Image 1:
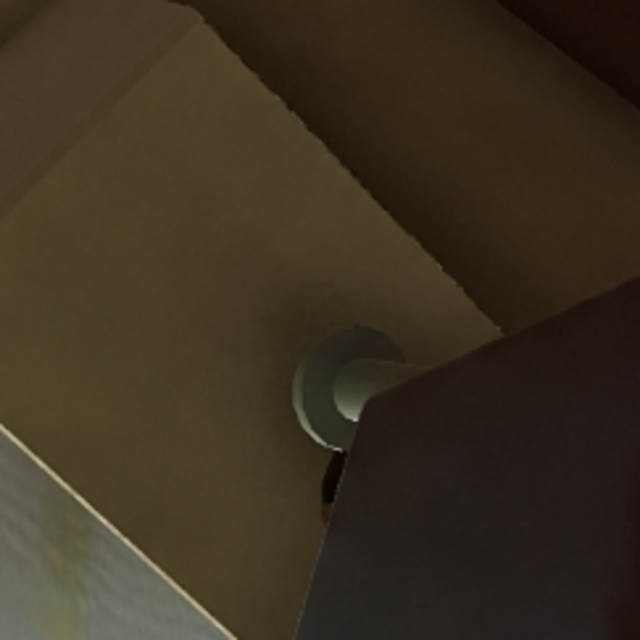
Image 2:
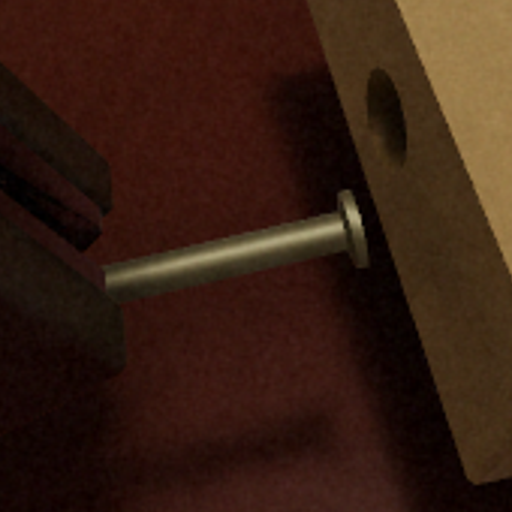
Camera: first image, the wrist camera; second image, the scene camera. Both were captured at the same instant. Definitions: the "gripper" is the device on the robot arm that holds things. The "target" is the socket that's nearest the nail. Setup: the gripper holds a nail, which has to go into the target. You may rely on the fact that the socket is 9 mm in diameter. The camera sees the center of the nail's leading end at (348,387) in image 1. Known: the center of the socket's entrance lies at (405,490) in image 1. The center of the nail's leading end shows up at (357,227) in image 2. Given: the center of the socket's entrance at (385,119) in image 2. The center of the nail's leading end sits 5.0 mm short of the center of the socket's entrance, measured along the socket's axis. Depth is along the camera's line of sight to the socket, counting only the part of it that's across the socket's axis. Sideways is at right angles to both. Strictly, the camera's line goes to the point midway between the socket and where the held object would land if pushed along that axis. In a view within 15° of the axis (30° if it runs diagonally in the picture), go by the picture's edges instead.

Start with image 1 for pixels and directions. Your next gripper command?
Tilt the nail's back end 9° left and 7° down in the image, pivoting on its leading end. Move the nail 4.8 mm right and 7.0 mm down in the image. Then guide it straight in.
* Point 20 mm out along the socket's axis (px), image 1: (571,614)
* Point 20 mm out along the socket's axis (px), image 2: (162,149)
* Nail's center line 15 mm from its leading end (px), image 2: (178,269)
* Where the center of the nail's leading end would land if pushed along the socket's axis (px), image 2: (415,218)
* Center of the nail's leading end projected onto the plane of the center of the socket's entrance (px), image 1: (314,364)
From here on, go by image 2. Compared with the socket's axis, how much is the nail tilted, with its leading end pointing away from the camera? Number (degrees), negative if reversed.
-11
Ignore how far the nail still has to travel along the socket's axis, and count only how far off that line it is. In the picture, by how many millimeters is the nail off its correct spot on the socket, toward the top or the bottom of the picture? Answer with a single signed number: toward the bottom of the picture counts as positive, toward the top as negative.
+8.2 mm
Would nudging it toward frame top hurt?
No
